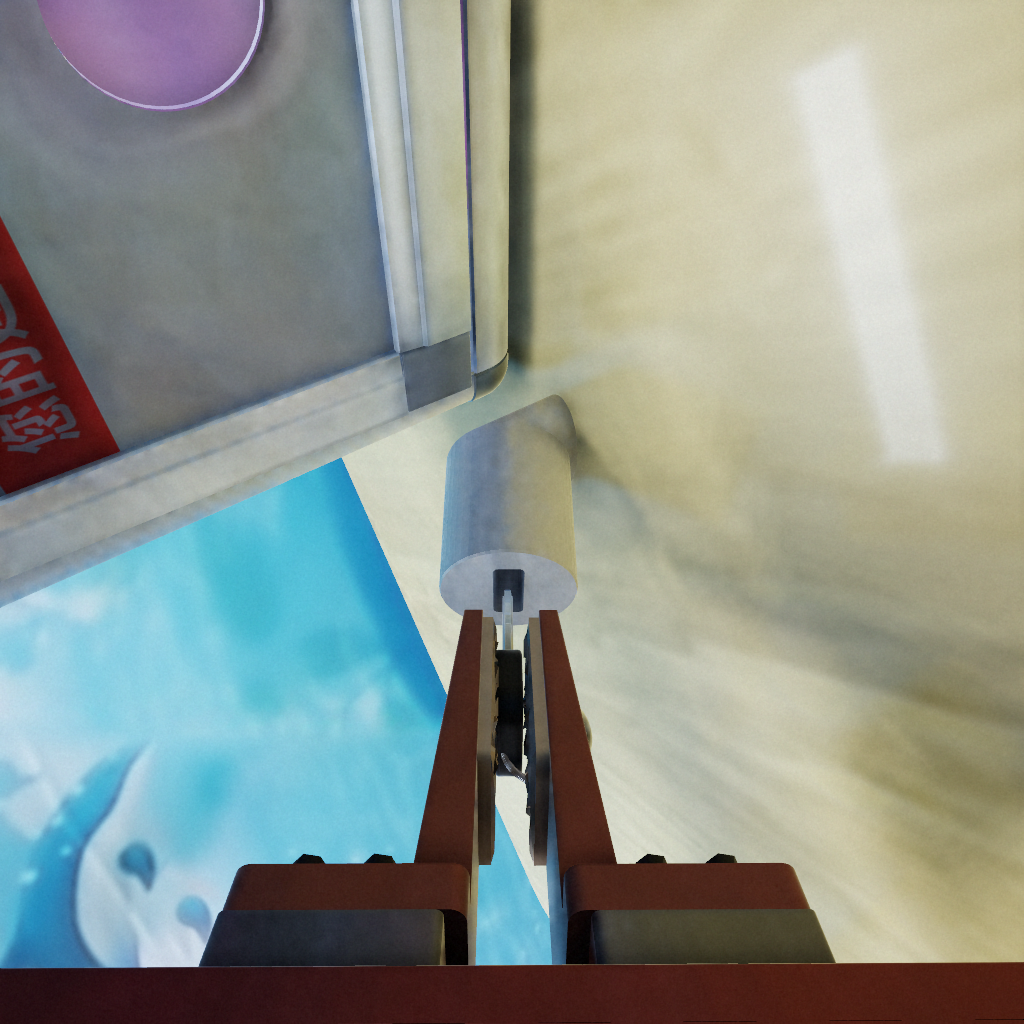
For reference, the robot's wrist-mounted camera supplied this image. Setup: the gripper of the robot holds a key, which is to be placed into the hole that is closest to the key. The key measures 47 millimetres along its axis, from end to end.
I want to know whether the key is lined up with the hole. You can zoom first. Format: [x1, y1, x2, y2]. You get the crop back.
[280, 450, 730, 900]
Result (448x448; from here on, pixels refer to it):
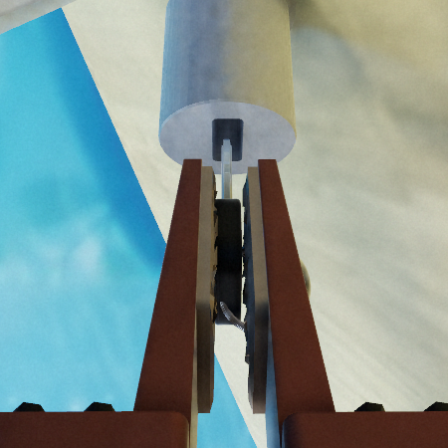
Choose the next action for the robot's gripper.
Swing the key's tail end 18.6 degrees farther from the camera, pivoting on its leading end. Then slide it straight in.
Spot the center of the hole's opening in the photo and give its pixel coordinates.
[227, 140]
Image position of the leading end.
[226, 140]
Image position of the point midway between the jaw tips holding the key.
[229, 213]
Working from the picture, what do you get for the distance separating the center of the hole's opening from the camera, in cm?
18.0 cm
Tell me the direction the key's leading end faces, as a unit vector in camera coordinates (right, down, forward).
[-0.01, -0.55, 0.83]
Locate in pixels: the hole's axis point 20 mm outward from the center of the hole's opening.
[227, 223]
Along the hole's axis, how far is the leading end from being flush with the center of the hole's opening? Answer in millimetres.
0.3 mm
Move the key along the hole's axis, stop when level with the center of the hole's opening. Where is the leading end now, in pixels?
[226, 139]
